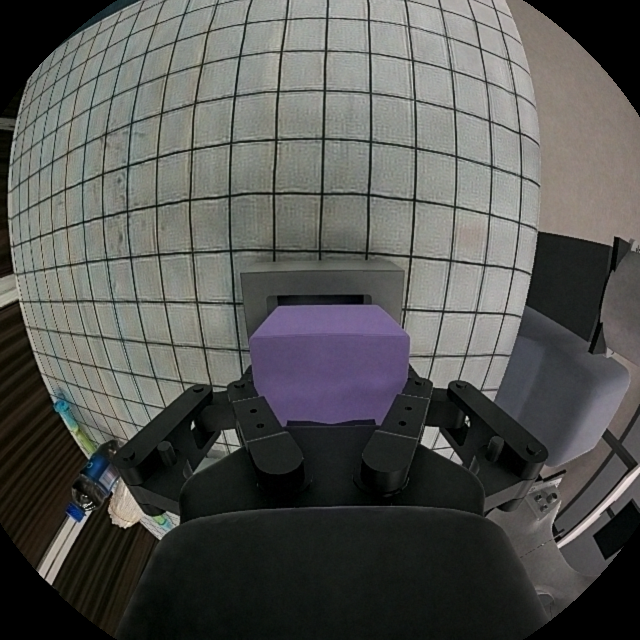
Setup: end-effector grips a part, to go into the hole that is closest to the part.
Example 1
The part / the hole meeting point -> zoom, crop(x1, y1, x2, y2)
crop(250, 260, 480, 490)
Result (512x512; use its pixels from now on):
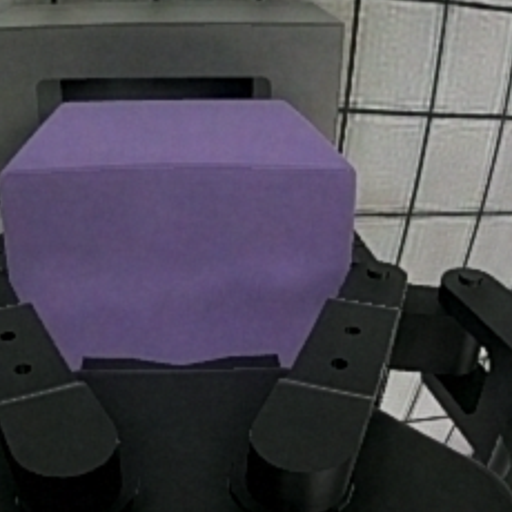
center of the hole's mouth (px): [155, 183]
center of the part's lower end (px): [176, 207]
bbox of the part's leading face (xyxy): [58, 97, 290, 301]
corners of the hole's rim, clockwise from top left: [35, 79], [272, 76], [260, 272], [55, 273]
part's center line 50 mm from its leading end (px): [178, 284]
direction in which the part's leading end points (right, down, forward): [0.02, -0.24, 0.97]
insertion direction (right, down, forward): [0.02, -0.36, 0.93]
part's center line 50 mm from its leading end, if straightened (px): [178, 306]
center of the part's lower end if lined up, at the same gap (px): [155, 191]
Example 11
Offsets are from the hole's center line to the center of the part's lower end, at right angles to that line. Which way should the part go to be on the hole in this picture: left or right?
left
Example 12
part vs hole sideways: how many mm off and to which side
6.8 mm, right
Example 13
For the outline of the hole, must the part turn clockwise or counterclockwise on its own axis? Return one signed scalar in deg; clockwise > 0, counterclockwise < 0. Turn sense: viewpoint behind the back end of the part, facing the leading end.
0
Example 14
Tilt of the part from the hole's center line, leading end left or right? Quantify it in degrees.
0°
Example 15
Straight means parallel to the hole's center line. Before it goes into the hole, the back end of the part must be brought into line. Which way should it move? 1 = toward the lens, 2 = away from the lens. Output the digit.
2
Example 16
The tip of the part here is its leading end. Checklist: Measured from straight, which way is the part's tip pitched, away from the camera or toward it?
The tip is pitched 7° away from the camera.
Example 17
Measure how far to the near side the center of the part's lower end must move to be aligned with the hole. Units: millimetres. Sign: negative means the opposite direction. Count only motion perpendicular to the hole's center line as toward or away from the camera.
5.5
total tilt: 7°
